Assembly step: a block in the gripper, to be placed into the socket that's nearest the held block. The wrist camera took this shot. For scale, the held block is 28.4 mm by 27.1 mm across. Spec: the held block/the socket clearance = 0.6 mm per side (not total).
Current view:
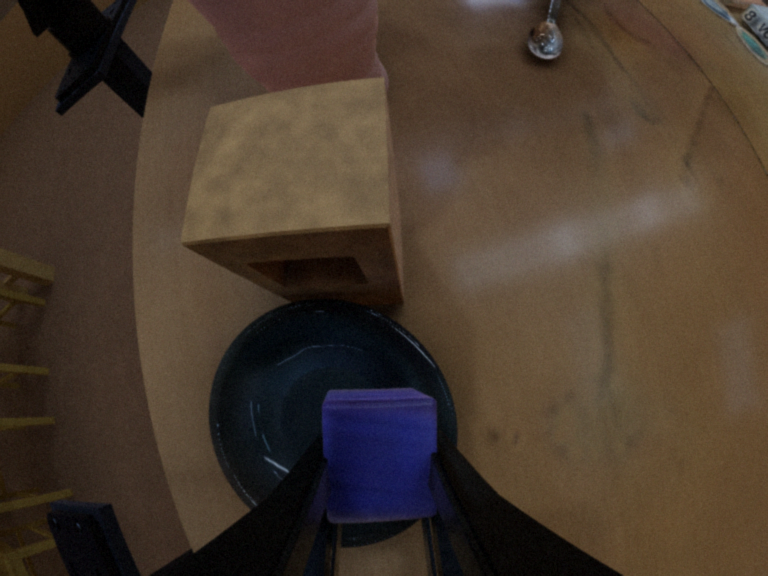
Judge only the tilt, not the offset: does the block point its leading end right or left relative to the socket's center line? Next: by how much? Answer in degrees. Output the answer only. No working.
0.1° right
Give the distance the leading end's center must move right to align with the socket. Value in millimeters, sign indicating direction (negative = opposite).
-16.6
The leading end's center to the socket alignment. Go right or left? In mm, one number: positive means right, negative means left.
-16.6
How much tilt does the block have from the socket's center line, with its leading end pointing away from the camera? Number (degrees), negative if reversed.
-1.4
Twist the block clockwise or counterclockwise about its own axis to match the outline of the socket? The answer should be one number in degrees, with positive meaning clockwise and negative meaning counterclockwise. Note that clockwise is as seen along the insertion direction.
-11.7
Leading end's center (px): [375, 393]
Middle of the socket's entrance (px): [313, 274]
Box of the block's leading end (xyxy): [321, 387, 438, 401]
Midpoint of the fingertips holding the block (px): [377, 451]
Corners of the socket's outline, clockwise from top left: [244, 263], [353, 255], [369, 283], [285, 287]
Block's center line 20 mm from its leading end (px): [376, 464]
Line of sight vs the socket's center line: 75.6°
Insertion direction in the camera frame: [-0.03, -0.98, 0.21]
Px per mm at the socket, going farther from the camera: 0.9
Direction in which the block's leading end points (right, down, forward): [-0.02, -0.98, 0.19]
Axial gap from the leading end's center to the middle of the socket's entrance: 33.1 mm
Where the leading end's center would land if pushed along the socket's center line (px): [372, 273]
